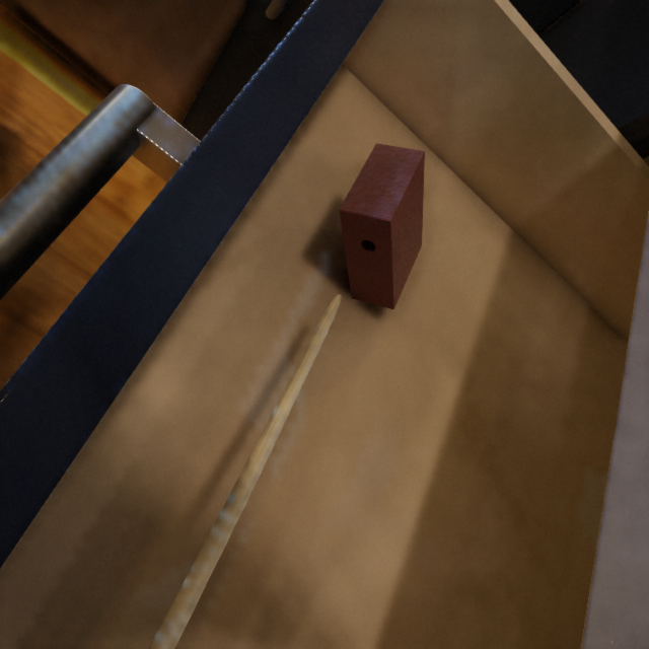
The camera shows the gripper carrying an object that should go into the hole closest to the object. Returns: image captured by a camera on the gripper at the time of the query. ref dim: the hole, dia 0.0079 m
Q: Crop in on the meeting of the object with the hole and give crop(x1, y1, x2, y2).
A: crop(280, 220, 430, 370)
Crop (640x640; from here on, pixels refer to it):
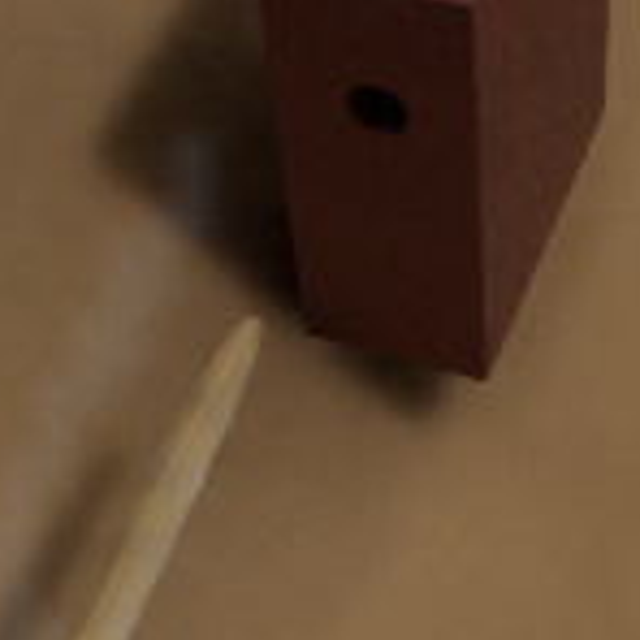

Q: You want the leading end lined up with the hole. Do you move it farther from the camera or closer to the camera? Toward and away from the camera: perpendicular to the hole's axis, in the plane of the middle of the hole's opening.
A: closer

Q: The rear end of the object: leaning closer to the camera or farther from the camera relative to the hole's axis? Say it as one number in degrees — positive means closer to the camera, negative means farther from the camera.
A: 16

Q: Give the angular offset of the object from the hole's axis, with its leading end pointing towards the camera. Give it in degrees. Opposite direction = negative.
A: -16

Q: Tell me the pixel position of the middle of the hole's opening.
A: (377, 109)

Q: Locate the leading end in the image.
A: (253, 321)

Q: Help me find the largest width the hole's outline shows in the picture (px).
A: 66 px

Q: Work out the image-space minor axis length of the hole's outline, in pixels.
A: 41 px

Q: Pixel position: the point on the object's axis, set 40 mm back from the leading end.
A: (136, 553)

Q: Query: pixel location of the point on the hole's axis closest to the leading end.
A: (275, 312)

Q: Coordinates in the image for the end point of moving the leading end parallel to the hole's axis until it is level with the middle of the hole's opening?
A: (355, 120)

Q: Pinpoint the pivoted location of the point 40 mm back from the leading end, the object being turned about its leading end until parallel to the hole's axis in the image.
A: (110, 605)
